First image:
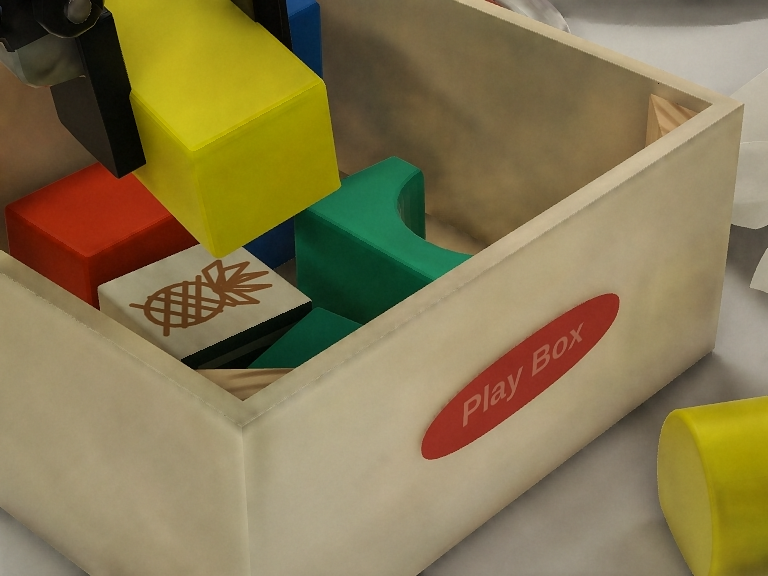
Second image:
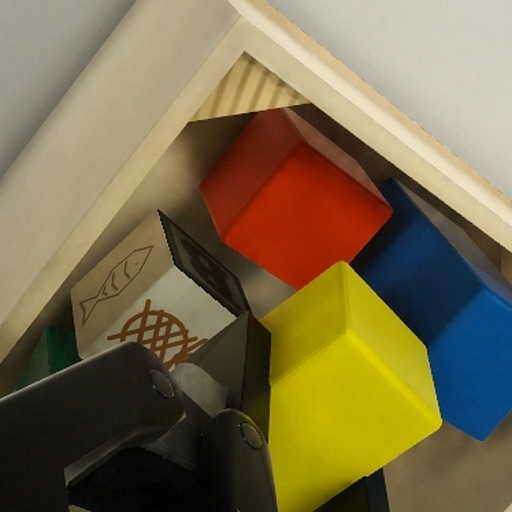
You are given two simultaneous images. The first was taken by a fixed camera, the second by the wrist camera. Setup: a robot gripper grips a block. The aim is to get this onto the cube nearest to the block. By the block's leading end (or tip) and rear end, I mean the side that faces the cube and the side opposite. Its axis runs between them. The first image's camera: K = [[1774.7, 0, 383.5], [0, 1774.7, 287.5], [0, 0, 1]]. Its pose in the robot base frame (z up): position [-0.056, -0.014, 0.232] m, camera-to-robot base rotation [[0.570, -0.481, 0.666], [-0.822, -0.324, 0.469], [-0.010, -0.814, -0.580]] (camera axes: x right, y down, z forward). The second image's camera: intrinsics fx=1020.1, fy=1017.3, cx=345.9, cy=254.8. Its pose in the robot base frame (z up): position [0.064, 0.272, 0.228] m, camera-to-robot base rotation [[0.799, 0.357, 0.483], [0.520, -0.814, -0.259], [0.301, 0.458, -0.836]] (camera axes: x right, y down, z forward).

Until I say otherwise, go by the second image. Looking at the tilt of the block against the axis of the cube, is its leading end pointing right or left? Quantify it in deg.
Right, 13.4 degrees
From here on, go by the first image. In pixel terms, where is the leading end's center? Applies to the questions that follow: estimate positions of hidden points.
[192, 137]
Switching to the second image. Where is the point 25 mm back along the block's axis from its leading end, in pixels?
[274, 458]
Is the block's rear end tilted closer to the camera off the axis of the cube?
Yes
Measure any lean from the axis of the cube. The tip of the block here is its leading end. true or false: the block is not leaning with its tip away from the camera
false
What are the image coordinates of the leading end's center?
[275, 384]
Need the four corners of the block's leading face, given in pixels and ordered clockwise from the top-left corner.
[124, 419], [340, 255], [429, 349], [217, 499]
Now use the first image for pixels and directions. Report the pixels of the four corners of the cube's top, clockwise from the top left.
[93, 284], [226, 229], [315, 299], [178, 360]
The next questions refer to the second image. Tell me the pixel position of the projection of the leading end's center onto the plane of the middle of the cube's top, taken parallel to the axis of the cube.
[250, 326]
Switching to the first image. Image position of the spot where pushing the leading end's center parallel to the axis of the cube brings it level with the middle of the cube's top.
[201, 239]
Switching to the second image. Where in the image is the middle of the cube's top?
[173, 348]
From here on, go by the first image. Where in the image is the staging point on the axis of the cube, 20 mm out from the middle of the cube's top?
[196, 204]
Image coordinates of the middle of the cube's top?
[203, 291]
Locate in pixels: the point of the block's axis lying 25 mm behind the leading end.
[173, 40]
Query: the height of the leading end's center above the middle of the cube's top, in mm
24 mm
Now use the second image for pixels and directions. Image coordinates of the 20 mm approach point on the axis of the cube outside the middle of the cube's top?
[188, 399]
